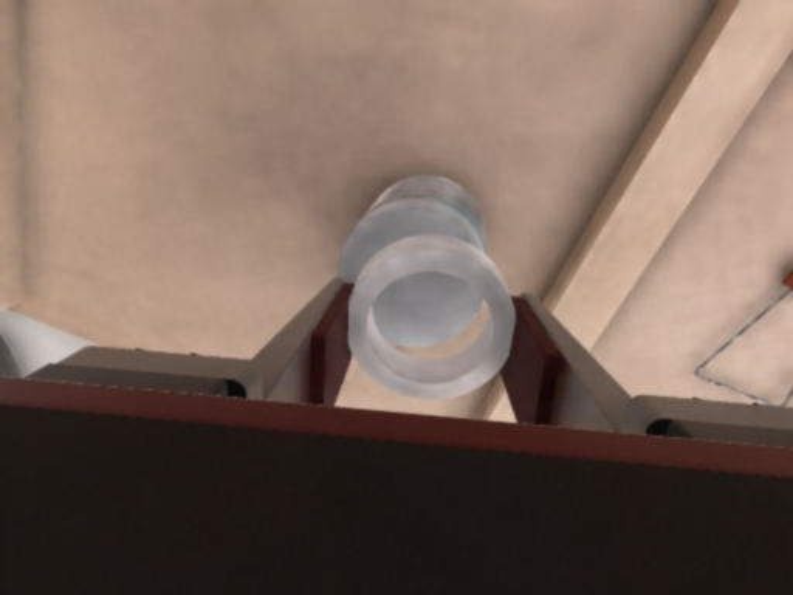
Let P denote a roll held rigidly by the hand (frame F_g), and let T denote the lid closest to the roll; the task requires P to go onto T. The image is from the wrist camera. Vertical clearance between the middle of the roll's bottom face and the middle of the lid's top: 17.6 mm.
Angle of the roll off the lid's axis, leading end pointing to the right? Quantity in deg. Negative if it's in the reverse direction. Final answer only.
-4

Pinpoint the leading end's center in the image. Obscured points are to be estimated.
(429, 308)

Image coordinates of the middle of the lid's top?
(409, 282)

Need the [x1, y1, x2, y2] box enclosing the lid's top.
[337, 208, 486, 348]

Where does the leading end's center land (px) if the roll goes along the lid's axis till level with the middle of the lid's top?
(434, 284)
